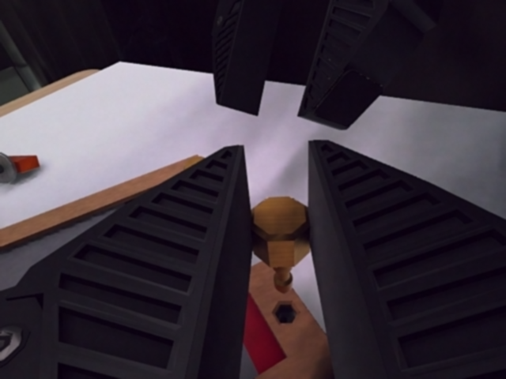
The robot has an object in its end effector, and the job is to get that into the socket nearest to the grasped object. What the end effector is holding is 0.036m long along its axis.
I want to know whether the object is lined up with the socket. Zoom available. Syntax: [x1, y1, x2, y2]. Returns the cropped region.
[220, 220, 360, 360]
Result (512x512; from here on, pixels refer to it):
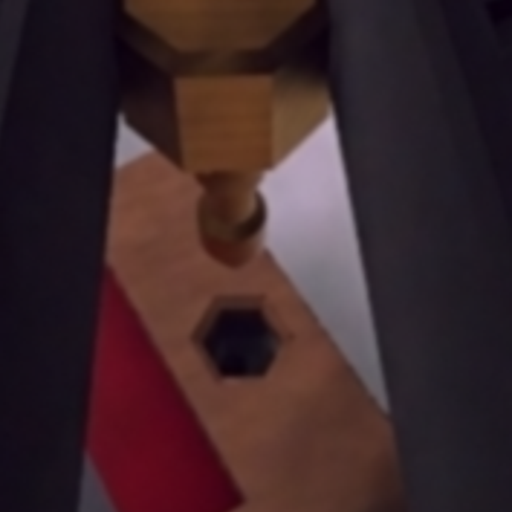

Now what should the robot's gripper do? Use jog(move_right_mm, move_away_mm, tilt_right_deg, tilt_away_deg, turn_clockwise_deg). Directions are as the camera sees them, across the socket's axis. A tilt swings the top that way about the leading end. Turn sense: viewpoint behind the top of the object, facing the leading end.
jog(0.0, -0.1, -1, 0, 0)
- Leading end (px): (234, 257)
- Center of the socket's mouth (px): (241, 337)
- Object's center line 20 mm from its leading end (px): (226, 123)
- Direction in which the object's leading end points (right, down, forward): [0.10, 0.74, 0.67]
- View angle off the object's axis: 30 deg
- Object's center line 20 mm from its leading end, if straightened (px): (221, 122)
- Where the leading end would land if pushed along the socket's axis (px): (242, 336)
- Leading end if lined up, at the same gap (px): (234, 257)
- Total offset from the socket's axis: 0.0 cm
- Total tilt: 1 deg
